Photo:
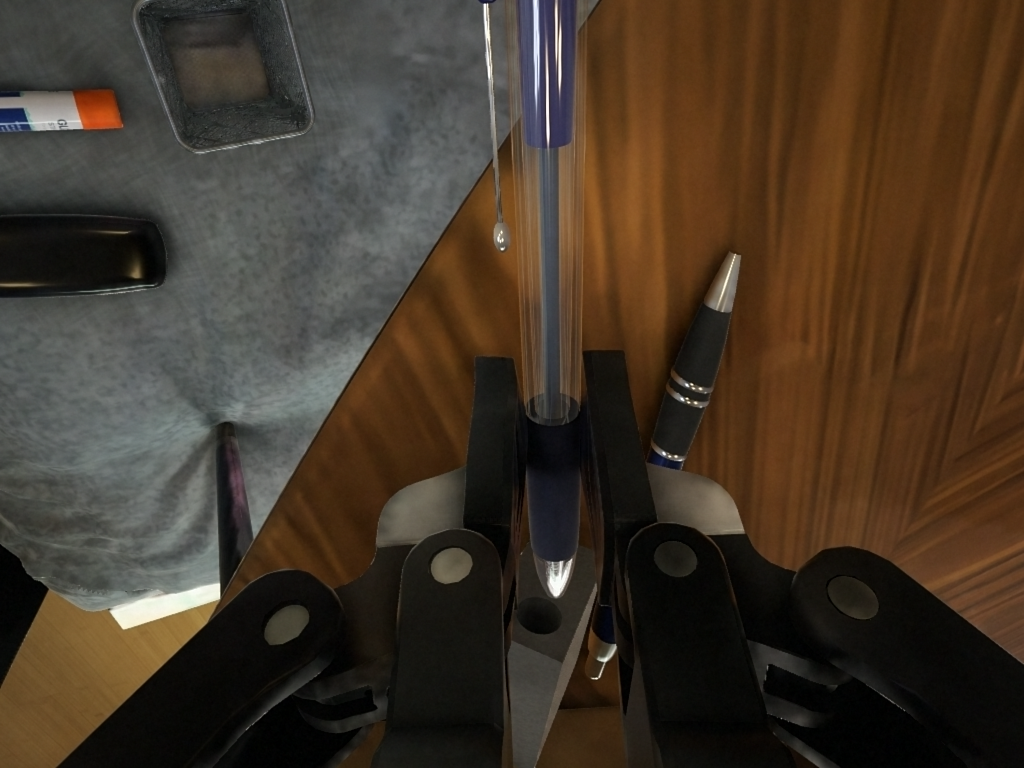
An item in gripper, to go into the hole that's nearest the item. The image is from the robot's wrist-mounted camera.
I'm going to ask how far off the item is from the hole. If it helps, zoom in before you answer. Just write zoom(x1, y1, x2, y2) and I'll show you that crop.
zoom(410, 410, 700, 700)
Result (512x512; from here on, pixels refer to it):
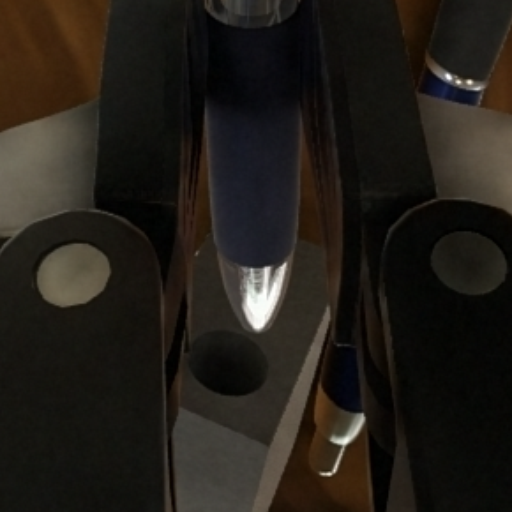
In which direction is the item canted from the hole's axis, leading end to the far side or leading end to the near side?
far side
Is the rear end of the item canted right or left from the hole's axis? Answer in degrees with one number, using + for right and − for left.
-8
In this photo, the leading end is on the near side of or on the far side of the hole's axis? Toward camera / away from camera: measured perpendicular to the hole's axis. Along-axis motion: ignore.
near side
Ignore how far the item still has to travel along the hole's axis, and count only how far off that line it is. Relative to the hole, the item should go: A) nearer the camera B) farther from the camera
B
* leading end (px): (256, 320)
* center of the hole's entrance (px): (228, 362)
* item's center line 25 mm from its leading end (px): (254, 195)
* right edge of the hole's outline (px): (268, 373)
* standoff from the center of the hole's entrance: 11.3 mm
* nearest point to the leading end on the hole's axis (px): (242, 303)
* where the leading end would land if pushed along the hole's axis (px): (241, 379)
